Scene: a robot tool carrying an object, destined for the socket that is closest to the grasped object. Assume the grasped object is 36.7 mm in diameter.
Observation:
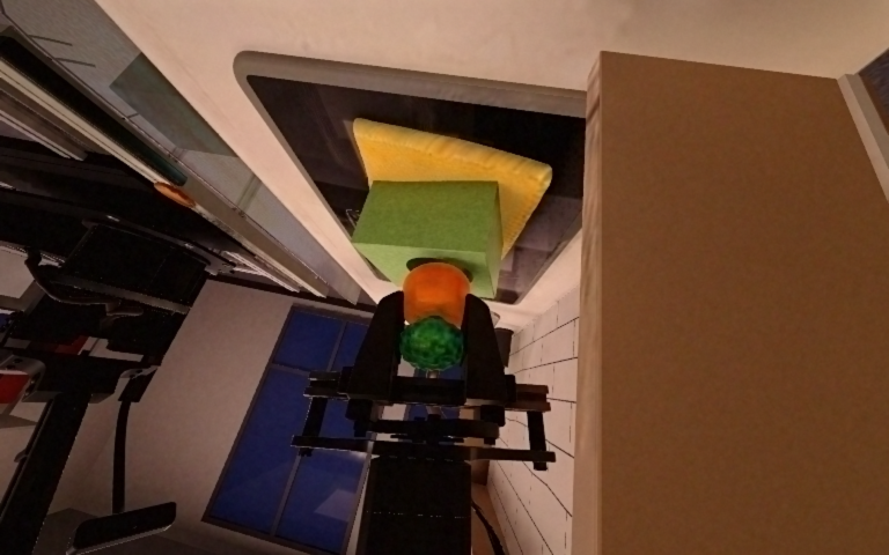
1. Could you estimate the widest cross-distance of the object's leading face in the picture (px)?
60 px
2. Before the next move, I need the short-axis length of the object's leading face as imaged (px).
39 px
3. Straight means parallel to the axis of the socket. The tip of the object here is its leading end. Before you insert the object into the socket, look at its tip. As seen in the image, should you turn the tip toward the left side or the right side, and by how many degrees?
The right side, 7 degrees
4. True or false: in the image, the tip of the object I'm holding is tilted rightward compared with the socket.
False
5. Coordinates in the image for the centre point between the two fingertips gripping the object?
(435, 298)
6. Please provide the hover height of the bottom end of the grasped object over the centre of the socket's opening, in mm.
8 mm
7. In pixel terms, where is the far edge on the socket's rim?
(437, 283)
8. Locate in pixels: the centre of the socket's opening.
(439, 272)
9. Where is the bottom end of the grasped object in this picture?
(437, 281)
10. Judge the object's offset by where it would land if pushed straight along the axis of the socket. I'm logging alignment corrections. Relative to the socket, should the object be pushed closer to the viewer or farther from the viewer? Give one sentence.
It should be pushed farther from the viewer.
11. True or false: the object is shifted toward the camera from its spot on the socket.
True
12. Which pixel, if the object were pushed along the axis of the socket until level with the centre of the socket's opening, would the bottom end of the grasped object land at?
(440, 268)
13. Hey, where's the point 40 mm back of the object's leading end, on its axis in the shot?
(433, 348)
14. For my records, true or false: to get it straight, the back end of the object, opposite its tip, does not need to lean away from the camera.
False
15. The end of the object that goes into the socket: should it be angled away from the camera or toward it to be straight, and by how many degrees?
Toward the camera, 21°
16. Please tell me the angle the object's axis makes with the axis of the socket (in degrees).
22 degrees
